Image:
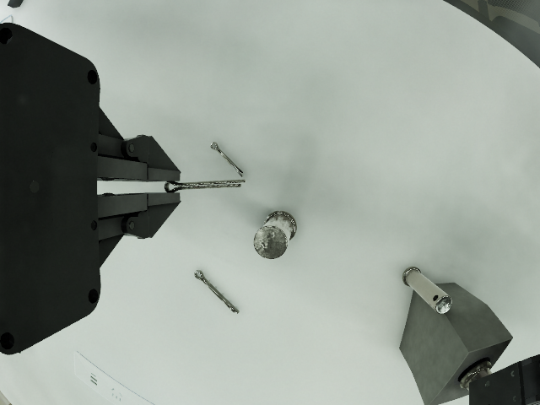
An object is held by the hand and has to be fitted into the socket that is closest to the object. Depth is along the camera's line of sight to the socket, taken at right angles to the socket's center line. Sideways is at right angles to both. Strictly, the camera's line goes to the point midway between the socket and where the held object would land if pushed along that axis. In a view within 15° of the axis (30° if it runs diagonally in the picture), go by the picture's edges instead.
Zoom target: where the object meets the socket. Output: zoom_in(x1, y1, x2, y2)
zoom_in(430, 305, 530, 405)
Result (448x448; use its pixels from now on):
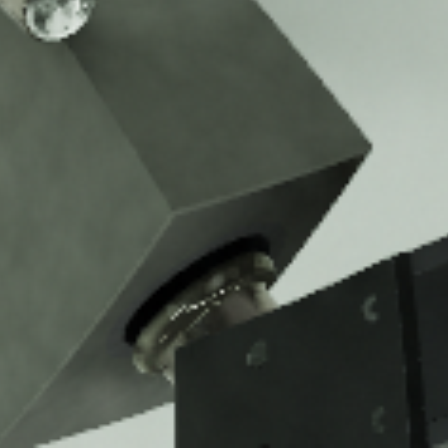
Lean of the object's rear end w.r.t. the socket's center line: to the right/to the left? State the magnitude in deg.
4.0 degrees right
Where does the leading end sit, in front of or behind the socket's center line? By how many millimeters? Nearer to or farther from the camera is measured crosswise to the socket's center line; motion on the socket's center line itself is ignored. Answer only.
0 mm
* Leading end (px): (197, 304)
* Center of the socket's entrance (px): (198, 293)
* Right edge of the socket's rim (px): (269, 241)
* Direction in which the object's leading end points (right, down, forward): [-0.04, -0.33, 0.94]
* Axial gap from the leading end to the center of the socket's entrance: 2 mm
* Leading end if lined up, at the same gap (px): (202, 300)
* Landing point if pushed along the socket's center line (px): (193, 297)
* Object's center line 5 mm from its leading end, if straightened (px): (211, 328)
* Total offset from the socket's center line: 1 mm
